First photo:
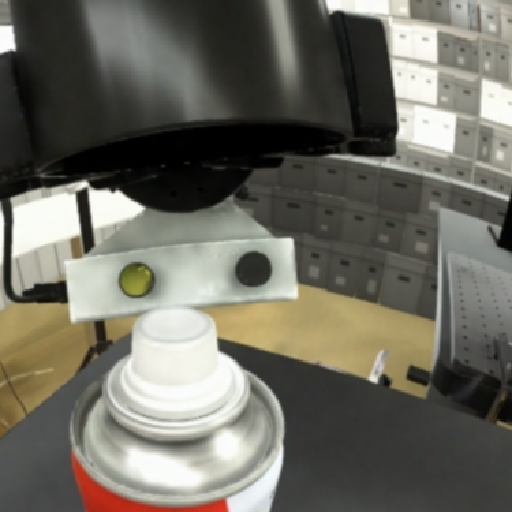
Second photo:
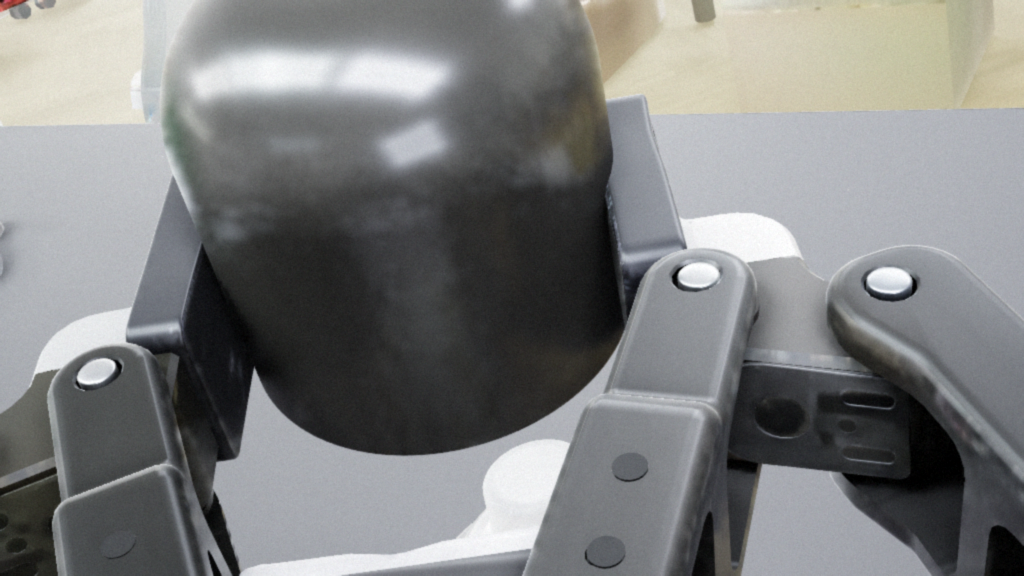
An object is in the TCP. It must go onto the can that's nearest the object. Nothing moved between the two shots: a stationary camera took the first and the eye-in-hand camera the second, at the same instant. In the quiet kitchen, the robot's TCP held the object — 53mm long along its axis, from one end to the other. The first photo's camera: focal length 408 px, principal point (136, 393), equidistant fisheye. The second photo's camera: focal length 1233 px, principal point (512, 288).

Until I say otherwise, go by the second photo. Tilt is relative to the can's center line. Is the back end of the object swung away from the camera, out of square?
No

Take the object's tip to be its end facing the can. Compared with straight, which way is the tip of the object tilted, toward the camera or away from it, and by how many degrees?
Away from the camera, 12°

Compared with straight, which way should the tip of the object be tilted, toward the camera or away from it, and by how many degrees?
Toward the camera, 12°

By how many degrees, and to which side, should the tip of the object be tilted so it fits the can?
3° to the right

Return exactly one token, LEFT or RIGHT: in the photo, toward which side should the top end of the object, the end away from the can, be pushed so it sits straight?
LEFT

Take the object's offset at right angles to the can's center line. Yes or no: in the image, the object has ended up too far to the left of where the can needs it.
Yes

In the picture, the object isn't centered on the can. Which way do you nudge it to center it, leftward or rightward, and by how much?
Rightward, 4.7 mm
